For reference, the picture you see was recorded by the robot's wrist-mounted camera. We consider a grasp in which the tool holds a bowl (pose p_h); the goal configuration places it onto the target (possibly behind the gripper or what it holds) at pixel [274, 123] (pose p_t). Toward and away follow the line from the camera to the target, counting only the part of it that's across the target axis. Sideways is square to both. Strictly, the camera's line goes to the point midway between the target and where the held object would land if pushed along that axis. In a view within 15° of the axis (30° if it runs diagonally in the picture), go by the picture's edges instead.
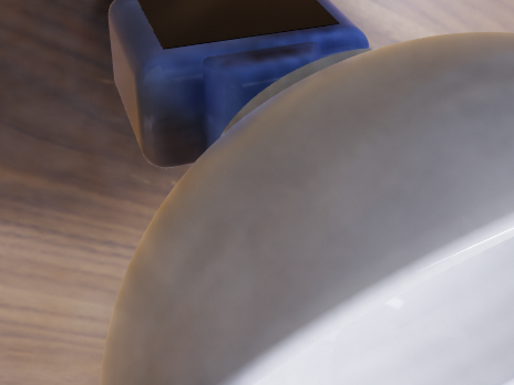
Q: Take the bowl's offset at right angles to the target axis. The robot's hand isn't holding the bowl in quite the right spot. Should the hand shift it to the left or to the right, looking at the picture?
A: It should shift it to the left.
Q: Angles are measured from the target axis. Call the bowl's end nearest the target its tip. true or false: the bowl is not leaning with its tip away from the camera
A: true
